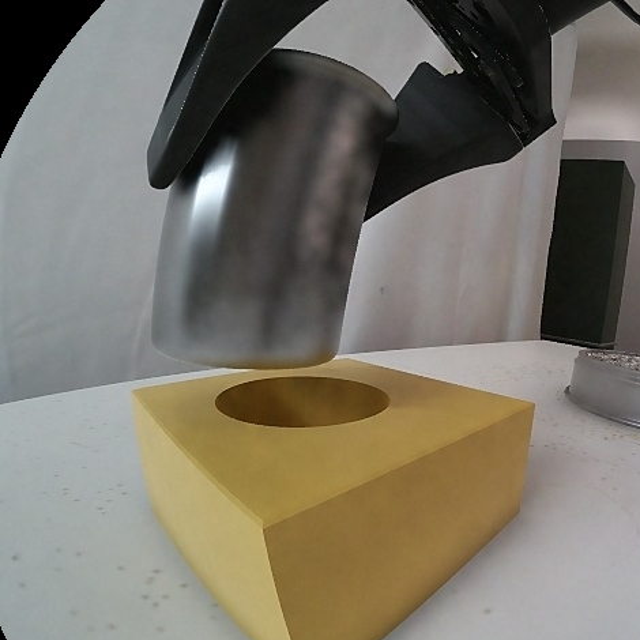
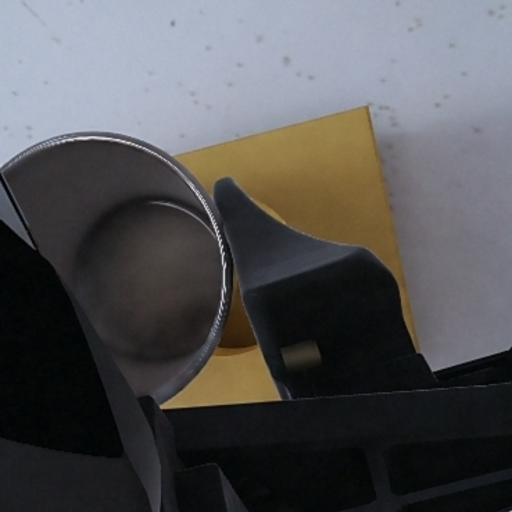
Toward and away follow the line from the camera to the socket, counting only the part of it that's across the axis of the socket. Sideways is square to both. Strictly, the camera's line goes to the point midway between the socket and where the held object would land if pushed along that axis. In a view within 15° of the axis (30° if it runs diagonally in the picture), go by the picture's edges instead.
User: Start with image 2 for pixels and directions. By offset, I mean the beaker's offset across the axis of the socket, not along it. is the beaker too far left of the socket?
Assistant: yes
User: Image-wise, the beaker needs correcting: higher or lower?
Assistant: Higher
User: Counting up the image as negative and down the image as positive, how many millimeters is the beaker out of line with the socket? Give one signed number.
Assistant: +2.0 mm
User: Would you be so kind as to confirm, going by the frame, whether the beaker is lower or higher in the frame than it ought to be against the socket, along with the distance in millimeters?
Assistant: Lower, 2.0 mm
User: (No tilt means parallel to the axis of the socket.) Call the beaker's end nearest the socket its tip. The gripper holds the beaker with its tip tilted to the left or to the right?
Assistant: The tip is tilted to the left.
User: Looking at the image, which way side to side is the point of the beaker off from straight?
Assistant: Left
